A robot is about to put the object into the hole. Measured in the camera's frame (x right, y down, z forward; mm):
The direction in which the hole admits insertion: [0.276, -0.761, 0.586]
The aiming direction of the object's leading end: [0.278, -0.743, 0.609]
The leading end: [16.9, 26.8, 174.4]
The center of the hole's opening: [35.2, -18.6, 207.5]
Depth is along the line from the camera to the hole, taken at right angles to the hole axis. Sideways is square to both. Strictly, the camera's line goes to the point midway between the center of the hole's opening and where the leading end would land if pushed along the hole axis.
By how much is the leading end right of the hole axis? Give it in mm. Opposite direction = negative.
-2.1
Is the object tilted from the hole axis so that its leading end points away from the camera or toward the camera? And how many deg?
away, 1.7 deg
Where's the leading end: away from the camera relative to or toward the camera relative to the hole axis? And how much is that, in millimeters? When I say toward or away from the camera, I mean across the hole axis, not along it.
away, 1.6 mm
